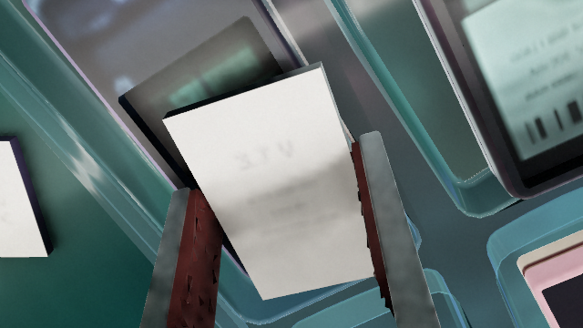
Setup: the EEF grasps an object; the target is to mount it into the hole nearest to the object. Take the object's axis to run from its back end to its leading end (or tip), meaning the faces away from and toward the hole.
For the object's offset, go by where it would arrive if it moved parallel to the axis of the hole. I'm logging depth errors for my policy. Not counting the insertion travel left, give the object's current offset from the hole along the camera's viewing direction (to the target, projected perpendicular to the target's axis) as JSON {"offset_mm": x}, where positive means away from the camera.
{"offset_mm": 4.9}

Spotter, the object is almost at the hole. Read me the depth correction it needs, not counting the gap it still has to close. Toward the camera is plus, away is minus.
+4.9 mm

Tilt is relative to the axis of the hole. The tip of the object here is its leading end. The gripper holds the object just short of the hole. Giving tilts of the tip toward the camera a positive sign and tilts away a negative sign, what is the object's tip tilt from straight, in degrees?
+5°

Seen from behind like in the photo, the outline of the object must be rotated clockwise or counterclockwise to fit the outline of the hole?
counterclockwise

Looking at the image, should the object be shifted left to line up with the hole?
Yes
